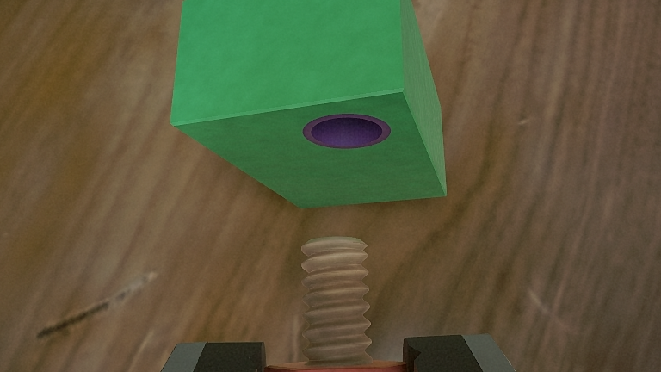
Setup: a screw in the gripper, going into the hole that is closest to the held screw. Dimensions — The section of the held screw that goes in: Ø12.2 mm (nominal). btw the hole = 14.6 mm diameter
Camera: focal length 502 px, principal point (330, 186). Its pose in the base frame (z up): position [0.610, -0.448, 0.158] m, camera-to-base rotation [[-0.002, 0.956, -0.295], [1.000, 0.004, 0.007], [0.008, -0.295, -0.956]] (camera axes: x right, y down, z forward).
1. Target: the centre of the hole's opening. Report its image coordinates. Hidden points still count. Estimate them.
(346, 132)
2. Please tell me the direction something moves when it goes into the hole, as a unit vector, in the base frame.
[-1.00, 0.00, 0.00]
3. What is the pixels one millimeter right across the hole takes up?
4.9
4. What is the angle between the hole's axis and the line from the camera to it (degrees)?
66.8°
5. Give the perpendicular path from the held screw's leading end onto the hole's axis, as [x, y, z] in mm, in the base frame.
[0.0, 2.6, -3.2]
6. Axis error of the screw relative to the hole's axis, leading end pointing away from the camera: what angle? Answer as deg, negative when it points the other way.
-0.7
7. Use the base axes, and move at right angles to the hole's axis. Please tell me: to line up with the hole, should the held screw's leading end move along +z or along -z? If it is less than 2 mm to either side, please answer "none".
-z
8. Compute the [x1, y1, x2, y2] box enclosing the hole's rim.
[311, 117, 382, 145]
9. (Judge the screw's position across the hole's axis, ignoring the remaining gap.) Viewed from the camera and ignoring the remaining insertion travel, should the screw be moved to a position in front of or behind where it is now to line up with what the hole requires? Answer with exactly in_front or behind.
behind
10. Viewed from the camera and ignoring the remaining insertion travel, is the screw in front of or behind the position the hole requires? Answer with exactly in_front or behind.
in_front
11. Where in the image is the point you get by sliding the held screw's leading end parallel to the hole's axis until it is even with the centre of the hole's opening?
(334, 126)
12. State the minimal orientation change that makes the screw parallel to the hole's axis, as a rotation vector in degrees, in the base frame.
[0, -1, -2]
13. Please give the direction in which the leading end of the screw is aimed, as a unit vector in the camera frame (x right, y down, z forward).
[-0.02, -0.96, 0.28]
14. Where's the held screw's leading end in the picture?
(334, 241)
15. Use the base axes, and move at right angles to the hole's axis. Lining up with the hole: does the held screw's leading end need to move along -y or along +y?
+y
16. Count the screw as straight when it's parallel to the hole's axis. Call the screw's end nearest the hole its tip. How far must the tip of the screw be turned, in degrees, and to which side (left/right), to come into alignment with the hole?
1.5 degrees, right
